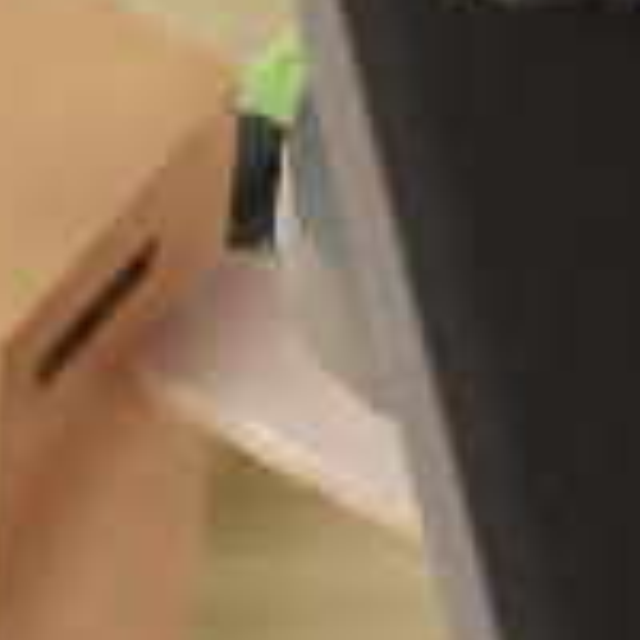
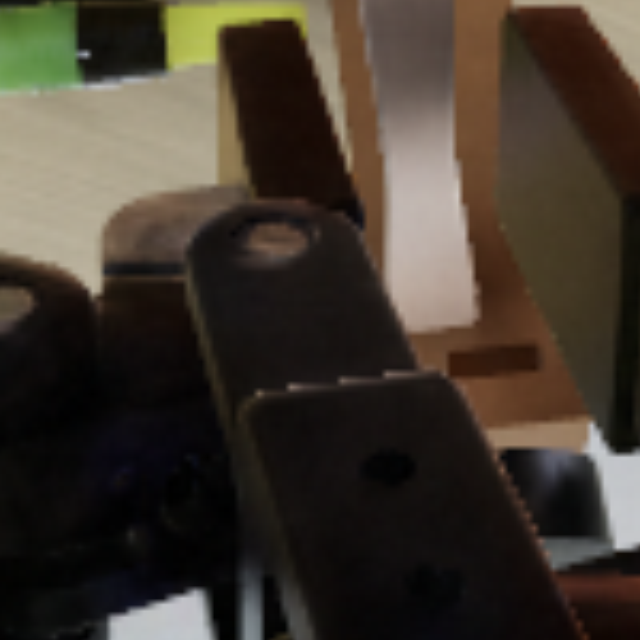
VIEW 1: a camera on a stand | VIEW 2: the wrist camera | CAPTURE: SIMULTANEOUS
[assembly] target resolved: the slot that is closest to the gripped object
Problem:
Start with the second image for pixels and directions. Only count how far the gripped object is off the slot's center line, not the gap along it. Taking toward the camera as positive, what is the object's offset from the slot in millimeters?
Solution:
-5.0 mm
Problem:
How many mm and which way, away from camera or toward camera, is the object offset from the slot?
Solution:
5.0 mm away from the camera.
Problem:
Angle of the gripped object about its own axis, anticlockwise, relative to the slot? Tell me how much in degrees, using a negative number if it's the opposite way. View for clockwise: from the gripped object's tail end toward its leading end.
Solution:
0
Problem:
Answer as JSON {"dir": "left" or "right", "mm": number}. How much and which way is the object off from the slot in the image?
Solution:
{"dir": "left", "mm": 7.6}
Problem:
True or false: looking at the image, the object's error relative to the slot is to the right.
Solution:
False
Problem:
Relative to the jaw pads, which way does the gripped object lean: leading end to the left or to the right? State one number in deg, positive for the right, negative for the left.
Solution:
10
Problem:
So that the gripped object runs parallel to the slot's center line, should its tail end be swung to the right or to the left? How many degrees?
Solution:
0°
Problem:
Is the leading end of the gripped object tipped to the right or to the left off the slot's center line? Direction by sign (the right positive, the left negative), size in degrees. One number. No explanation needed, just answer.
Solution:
0
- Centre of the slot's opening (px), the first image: x=97, y=312
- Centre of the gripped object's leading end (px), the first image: x=173, y=306
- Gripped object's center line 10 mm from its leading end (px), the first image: x=310, y=386
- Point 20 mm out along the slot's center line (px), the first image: x=374, y=476
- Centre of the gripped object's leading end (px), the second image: x=432, y=319
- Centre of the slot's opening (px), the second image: x=493, y=361
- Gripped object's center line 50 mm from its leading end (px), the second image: x=421, y=186
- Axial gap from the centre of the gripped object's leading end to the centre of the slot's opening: 1.0 mm
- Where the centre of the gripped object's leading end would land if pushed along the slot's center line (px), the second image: x=432, y=321
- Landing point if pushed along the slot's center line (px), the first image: x=158, y=297
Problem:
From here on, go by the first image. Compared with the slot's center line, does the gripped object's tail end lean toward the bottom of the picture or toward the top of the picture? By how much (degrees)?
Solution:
0°
